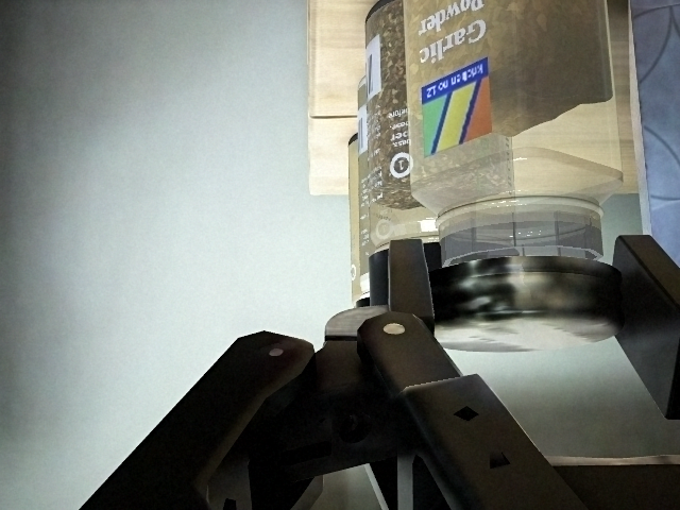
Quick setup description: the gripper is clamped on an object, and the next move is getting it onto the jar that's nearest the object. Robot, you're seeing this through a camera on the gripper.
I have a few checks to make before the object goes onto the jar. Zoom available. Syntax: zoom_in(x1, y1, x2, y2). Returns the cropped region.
zoom_in(300, 110, 680, 490)
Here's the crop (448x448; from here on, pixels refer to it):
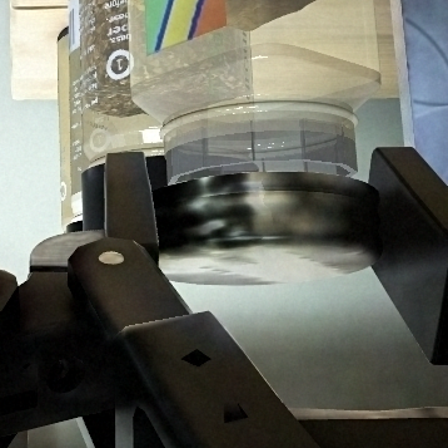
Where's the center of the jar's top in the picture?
[259, 179]
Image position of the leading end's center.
[253, 204]
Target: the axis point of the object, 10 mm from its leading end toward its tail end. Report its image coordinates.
[256, 258]
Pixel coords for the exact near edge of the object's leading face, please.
[250, 171]
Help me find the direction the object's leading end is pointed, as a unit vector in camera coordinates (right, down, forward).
[0.00, -0.96, 0.28]
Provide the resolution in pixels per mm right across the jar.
5.0
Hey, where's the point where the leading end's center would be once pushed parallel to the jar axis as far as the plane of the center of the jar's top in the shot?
[250, 159]
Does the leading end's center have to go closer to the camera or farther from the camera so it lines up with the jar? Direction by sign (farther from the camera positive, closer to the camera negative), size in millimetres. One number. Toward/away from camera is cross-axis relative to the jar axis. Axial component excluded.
20.9
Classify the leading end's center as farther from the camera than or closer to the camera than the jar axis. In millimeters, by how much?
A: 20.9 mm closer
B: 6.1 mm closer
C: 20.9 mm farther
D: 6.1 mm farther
A
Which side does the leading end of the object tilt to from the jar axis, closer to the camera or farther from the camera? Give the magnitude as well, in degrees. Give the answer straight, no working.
5° farther
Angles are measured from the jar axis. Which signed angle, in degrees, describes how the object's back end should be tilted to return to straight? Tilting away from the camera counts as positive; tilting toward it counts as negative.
+5°
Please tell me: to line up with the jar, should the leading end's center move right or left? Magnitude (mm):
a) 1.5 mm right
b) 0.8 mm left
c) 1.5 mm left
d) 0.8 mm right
a
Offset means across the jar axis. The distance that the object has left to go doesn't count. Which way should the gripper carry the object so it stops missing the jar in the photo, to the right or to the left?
It should carry it to the right.
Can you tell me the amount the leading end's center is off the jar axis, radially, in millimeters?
20.9
